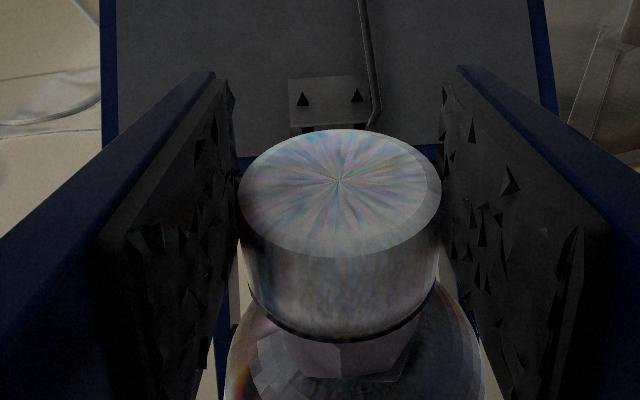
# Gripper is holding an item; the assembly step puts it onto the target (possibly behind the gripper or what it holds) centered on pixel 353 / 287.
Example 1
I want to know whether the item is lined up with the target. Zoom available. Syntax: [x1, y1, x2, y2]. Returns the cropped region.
[200, 90, 510, 400]
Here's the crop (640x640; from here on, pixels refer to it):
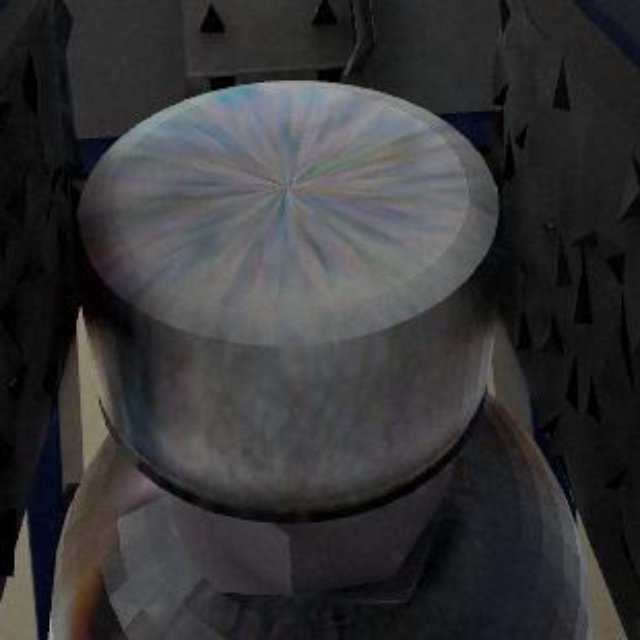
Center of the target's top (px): [316, 407]
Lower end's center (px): [290, 361]
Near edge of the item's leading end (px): [289, 524]
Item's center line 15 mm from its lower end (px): [285, 222]
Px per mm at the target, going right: 10.3
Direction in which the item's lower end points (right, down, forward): [0.05, 0.76, 0.64]
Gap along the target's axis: 18 mm
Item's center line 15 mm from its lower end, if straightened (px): [288, 252]
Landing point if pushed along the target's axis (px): [293, 463]
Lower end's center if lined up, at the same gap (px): [317, 301]

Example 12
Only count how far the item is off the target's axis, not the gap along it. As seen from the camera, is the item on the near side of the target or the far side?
near

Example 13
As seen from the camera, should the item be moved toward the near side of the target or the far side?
far

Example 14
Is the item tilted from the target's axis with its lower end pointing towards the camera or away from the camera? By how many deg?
Towards, 11.5 degrees

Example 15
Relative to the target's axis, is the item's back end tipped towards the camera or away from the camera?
Away

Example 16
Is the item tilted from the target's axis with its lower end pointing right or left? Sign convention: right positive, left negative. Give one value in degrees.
0.8
